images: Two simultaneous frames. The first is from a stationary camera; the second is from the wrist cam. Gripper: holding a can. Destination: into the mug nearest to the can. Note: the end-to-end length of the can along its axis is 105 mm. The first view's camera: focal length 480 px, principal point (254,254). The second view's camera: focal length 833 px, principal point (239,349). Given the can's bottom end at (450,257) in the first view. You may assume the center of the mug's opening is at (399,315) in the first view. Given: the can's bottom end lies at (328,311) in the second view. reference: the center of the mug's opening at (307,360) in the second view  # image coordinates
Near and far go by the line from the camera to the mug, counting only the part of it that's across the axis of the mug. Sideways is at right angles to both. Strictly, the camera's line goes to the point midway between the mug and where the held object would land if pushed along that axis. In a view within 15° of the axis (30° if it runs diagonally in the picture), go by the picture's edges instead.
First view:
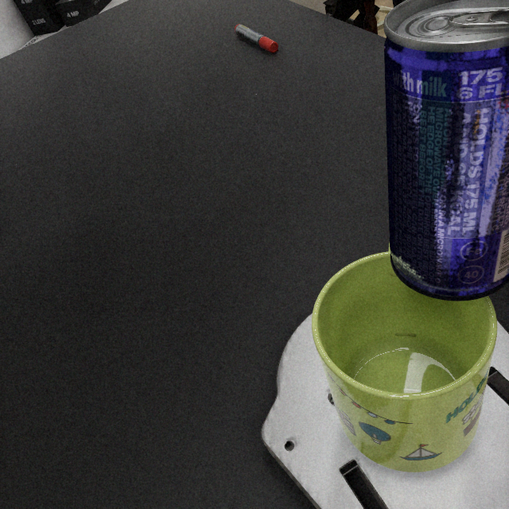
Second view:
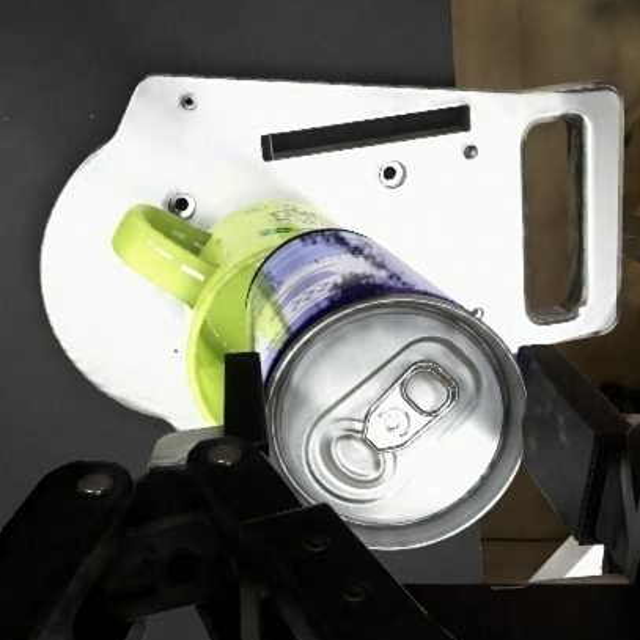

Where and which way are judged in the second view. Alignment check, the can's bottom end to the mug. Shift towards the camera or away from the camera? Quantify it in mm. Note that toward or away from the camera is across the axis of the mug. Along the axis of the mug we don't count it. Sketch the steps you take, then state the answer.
The second view: leading end at (328,311), mug at (307,360)
The first view: leading end at (450,257), mug at (399,315)
Let g be the gap along the axis, d the offset away from the second view's camera, and s the offset to the right in the second view
s ≈ 13.5 mm
In the second view it looks -11.3 mm out along the axis: 0.37 g + 0.93 d - 0.06 s = -11.3
In the first view it looks 24.8 mm out along the axis: 0.57 g - 0.68 d - 0.46 s = 24.8
Solving: g = 27.8 mm, d = -22.3 mm
=> Away, 22.3 mm
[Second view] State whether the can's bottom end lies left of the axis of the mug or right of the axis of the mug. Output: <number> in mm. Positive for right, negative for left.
13.5
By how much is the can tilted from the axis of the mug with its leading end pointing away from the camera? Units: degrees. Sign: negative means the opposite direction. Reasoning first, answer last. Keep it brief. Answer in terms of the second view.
If it were straight, the can would be seen about 20° from end-on
It's seen about 14° from end-on
Its tail end leans 20 - 14 = 6° towards the camera, so its leading end points away from the camera
=> 6
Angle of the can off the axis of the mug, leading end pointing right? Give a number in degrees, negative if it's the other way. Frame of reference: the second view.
1
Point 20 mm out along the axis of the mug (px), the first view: (397,290)
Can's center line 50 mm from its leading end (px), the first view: (459,161)
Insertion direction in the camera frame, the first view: [0.25, 0.66, 0.70]
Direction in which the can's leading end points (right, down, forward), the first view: [0.21, 0.73, 0.66]
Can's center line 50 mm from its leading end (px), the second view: (352,353)
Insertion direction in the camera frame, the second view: [-0.08, -0.33, 0.94]
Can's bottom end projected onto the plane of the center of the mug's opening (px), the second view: (313,288)
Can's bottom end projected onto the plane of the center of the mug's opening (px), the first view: (448,295)
